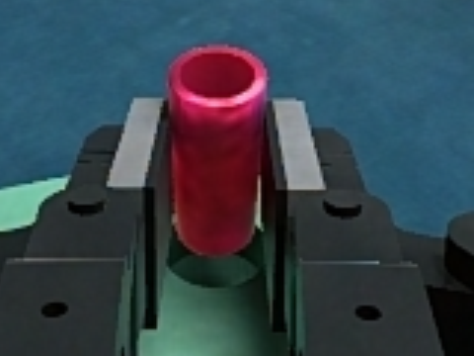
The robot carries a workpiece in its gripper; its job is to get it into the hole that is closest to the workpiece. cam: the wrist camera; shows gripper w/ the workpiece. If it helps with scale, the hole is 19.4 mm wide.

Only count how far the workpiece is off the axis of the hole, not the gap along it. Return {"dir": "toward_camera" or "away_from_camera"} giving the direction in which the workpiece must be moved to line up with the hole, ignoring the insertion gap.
{"dir": "toward_camera"}
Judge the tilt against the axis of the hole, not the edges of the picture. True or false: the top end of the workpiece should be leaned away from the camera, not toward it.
True
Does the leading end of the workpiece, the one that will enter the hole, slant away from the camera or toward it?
away
